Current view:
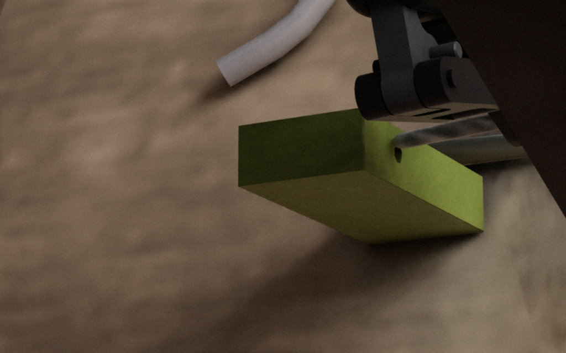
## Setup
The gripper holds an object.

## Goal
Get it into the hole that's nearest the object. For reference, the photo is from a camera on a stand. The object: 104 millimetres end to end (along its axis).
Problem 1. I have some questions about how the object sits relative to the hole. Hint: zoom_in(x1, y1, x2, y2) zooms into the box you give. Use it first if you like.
zoom_in(370, 60, 500, 190)
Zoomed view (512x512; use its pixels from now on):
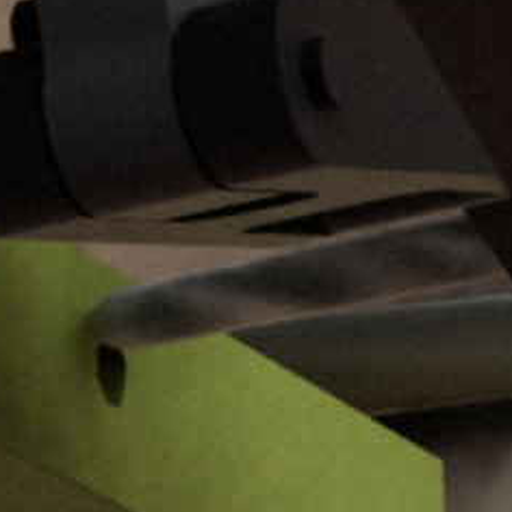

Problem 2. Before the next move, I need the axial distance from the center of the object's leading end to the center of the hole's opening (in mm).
0.4

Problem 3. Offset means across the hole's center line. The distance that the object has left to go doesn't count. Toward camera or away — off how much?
4.8 mm toward the camera.

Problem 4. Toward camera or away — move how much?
4.8 mm away from the camera.

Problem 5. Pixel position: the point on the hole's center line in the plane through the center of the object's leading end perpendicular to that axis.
(116, 370)

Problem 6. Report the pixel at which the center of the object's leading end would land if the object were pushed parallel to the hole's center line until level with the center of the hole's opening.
(82, 328)

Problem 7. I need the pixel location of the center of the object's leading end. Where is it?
(86, 327)

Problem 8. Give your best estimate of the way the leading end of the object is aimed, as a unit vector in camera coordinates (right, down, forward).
[-0.88, 0.18, 0.45]

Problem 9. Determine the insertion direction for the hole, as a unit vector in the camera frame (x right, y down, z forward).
[-0.88, 0.12, 0.46]

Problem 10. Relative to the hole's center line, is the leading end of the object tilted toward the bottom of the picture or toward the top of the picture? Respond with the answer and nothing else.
Down

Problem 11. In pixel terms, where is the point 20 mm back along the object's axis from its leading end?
(314, 280)

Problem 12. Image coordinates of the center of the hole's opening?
(112, 370)

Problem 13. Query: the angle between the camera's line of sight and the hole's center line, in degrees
66

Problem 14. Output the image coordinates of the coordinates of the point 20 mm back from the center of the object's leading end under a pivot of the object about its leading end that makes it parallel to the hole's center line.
(315, 295)

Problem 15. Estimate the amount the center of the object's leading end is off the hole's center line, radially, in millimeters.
6.1
